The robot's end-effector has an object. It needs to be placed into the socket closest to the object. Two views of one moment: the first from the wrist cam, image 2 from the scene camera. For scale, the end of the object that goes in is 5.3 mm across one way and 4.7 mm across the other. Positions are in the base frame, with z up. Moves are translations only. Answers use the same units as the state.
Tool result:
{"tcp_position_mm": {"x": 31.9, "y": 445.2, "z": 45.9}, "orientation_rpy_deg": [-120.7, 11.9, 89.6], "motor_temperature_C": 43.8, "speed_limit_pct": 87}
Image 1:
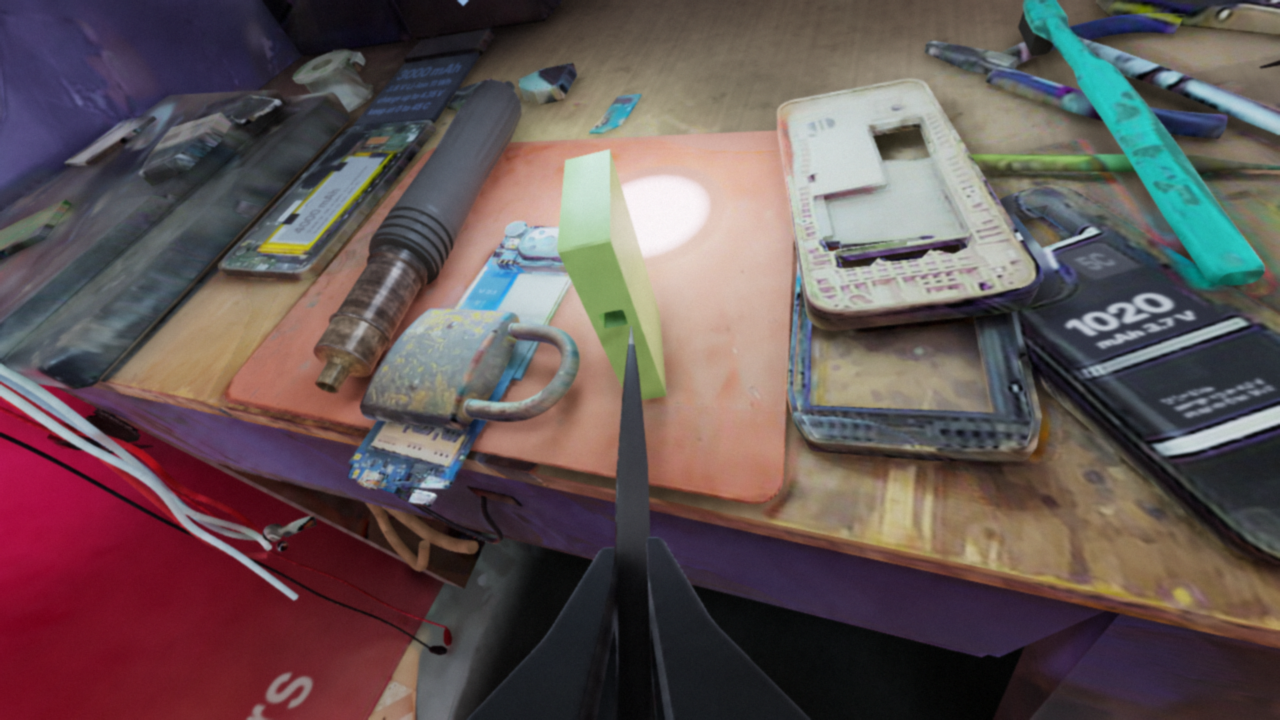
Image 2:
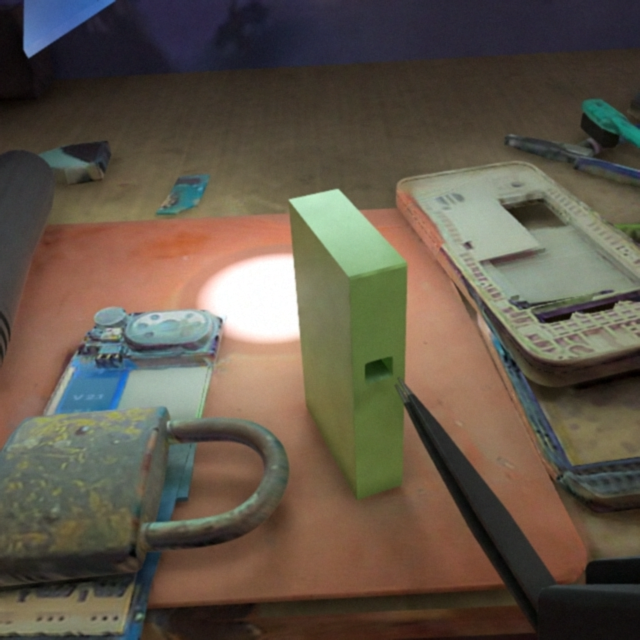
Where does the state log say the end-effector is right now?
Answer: {"x": 31.9, "y": 445.2, "z": 45.9}
